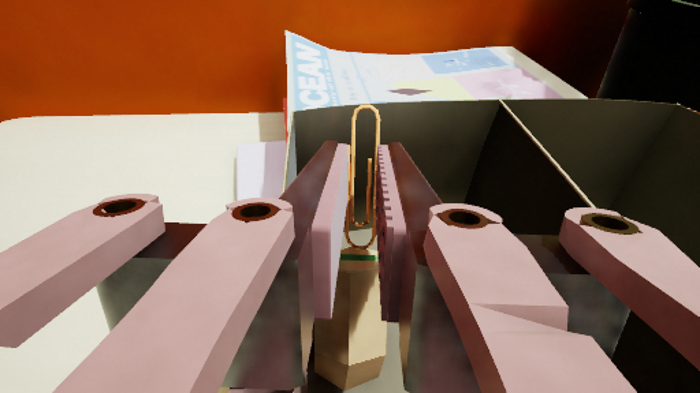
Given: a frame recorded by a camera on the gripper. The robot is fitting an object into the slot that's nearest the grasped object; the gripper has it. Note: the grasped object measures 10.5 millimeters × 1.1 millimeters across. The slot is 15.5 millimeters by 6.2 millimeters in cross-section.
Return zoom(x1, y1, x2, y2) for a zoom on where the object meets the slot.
zoom(280, 130, 430, 280)
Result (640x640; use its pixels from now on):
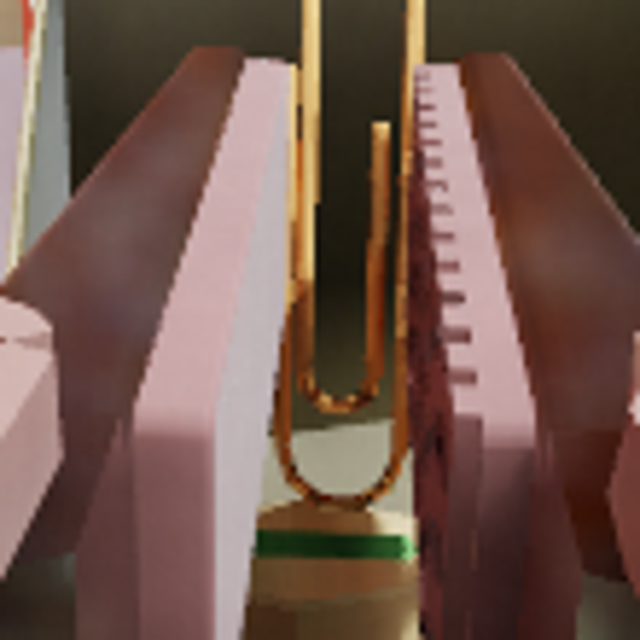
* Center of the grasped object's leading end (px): x=338, y=510
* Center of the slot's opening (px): x=307, y=544
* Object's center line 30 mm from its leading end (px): x=349, y=129
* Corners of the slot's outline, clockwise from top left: x=212, y=529, x=407, y=535, x=408, y=560, x=202, y=553
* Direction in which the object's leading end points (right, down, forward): [-0.02, 0.98, 0.19]
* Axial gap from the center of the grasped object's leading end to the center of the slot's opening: 2 mm
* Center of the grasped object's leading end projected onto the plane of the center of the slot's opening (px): x=338, y=536
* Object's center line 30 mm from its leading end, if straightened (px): x=345, y=128
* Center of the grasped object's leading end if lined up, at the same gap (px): x=307, y=517
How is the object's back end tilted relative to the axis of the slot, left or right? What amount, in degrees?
0°
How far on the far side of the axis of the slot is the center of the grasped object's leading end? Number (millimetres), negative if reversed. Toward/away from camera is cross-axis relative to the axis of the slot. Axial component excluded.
2
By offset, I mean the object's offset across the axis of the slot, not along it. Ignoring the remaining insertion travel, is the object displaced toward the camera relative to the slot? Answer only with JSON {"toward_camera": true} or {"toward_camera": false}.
{"toward_camera": false}
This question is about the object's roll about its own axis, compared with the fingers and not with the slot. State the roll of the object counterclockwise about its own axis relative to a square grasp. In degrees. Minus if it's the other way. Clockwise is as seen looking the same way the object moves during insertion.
-5
